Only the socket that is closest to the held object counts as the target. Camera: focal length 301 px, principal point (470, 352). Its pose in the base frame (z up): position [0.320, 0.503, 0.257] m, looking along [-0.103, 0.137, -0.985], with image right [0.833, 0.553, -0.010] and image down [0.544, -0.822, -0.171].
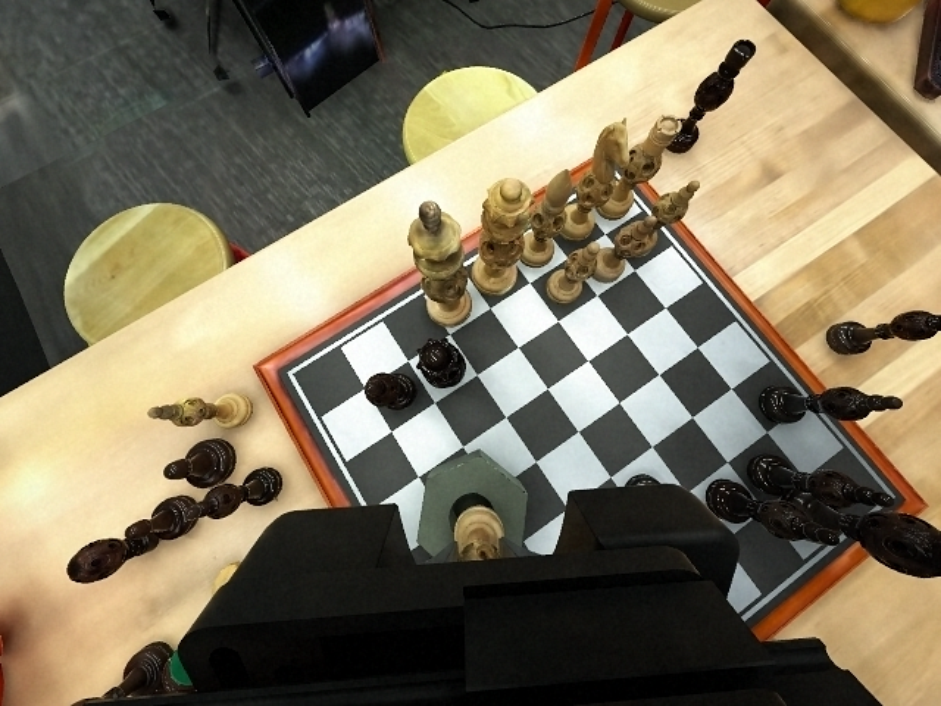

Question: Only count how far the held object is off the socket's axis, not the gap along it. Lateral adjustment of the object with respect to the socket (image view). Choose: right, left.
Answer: Left

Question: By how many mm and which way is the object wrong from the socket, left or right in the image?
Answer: 4 mm right

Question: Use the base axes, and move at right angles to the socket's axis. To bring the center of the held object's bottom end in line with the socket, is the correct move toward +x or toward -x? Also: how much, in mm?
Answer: 4 mm -x

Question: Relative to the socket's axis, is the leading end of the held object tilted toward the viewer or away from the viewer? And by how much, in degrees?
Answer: 0°

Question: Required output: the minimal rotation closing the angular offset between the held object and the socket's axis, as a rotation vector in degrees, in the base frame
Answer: [0, 1, 0]

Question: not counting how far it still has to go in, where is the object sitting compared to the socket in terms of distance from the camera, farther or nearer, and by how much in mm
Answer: farther, 2 mm

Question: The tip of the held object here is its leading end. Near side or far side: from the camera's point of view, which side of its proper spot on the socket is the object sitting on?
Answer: Far side
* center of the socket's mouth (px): (472, 518)
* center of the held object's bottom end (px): (479, 531)
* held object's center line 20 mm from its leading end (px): (479, 547)
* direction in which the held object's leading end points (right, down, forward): [0.02, 0.18, 0.98]
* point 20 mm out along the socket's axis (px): (472, 531)
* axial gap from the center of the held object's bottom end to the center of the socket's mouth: 16 mm
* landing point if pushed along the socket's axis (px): (478, 520)
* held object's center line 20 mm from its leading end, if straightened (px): (480, 547)
